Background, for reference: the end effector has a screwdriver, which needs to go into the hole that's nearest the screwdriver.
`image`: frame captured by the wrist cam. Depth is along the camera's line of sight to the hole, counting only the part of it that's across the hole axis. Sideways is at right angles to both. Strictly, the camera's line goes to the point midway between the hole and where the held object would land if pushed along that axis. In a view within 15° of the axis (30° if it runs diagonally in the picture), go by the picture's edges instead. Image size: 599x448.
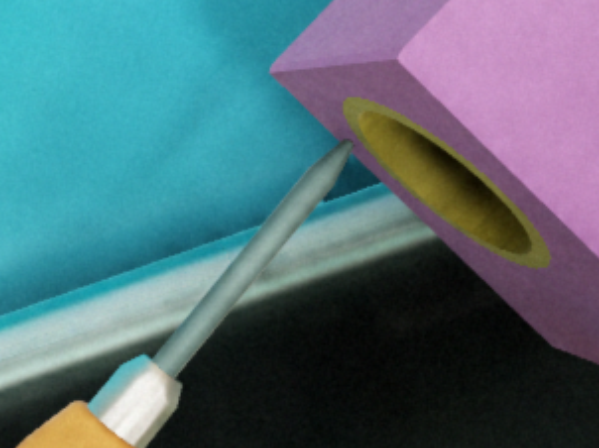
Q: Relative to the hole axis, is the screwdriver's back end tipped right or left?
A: Right

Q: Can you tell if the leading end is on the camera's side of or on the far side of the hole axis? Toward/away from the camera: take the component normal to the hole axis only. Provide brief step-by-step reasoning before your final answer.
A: Leading end at (351, 140), hole at (441, 182)
Gap along the axis ≈ 0.3 mm
Pushed straight in, it lands at (354, 137)
Its miss has a component of 20.6 px away from the camera
Scale that way ≈ 3.67 px/mm
Offset = 20.6 / 3.67 = 5.6 mm
=> Far side

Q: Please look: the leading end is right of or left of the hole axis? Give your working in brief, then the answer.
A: Leading end at (351, 140), hole at (441, 182)
Gap along the axis ≈ 0.3 mm
Pushed straight in, it lands at (354, 137)
Its miss has a component of 94.2 px left
Scale that way ≈ 16.03 px/mm
Offset = 94.2 / 16.03 = 5.9 mm
=> Left
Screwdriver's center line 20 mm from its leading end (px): (161, 371)
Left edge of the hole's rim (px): (358, 114)
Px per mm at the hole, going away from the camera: 4.1
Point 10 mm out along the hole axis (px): (321, 301)
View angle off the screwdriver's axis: 80°
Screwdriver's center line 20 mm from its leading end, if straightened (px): (140, 354)
